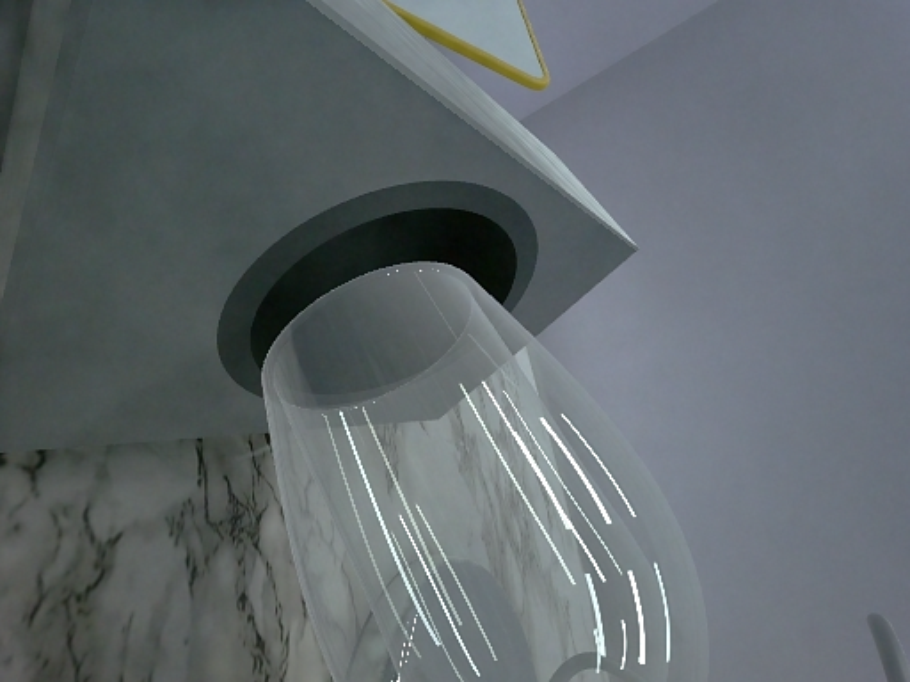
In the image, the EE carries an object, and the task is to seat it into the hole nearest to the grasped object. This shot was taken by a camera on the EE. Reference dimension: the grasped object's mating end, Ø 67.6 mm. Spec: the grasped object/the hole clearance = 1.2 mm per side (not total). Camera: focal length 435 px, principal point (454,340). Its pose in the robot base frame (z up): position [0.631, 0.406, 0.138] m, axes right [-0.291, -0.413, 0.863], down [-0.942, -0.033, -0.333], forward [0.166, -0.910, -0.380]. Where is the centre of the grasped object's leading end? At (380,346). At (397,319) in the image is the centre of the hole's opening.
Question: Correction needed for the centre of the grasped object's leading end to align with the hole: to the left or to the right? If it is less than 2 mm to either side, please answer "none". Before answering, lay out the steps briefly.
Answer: Leading end at (380,346), hole at (397,319)
Gap along the axis ≈ 3.5 mm
Pushed straight in, it lands at (375,336)
Its miss has a component of 26.4 px to the left
Scale that way ≈ 3.88 px/mm
Offset = 26.4 / 3.88 = 6.8 mm
So: right

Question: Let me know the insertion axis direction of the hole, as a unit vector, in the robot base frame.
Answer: [0.94, -0.21, -0.28]

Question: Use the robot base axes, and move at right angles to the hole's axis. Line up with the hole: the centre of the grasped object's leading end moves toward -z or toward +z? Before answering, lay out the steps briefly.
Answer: Move to the right ≈ 6.8 mm, along [0.15, -0.48, 0.87]
Move further from the camera ≈ -3.2 mm, along [-0.31, -0.85, -0.42]
z: 6.8 × 0.87 + -3.2 × -0.42 = 7.3 mm
So: +z

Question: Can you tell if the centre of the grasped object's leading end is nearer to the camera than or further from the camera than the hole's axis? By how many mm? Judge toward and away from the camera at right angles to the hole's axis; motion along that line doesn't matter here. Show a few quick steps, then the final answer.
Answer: Leading end at (380,346), hole at (397,319)
Gap along the axis ≈ 3.5 mm
Pushed straight in, it lands at (375,336)
Its miss has a component of 6.7 px further from the camera
Scale that way ≈ 2.06 px/mm
Offset = 6.7 / 2.06 = 3.3 mm
So: further, 3.3 mm

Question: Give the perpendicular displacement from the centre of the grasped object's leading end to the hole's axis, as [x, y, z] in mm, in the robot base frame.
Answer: [2.0, -0.5, 7.3]

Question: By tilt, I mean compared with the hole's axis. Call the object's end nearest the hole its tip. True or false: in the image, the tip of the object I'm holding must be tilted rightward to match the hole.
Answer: True

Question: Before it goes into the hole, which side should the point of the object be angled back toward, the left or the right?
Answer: It should be angled back toward the right.
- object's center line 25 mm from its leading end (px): (424,427)
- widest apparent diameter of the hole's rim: 282 px
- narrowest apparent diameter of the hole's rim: 158 px
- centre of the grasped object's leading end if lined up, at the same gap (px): (402,329)
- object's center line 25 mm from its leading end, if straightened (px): (417,431)
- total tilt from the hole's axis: 4°
